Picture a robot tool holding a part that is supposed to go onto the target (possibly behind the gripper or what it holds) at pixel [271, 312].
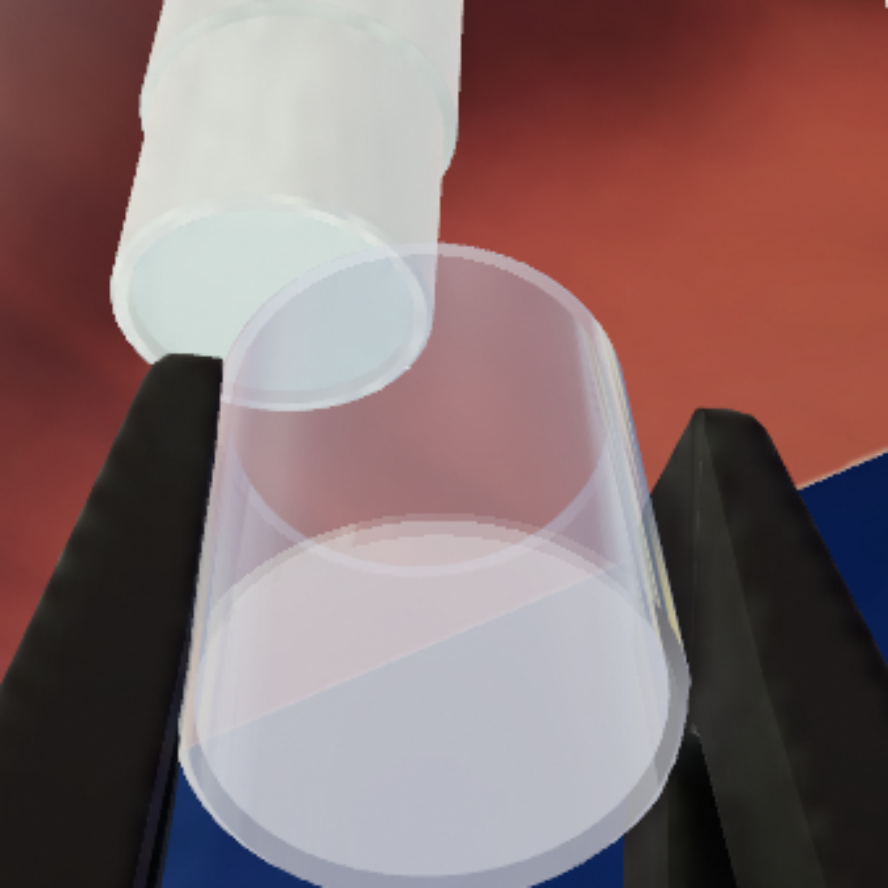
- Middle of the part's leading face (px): (421, 418)
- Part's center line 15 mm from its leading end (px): (427, 588)
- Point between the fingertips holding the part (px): (445, 430)
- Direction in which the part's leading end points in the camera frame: [-0.03, -0.43, 0.90]
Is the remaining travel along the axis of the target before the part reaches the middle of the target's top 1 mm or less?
No
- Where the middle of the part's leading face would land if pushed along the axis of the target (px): (430, 255)
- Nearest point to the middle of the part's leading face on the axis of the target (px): (248, 473)
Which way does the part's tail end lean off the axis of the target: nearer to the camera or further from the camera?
Nearer
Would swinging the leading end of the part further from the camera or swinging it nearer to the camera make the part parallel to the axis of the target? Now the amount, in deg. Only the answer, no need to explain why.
Nearer, 16 degrees
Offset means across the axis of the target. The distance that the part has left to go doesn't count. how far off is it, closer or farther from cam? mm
closer, 7.3 mm
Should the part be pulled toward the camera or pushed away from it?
pushed
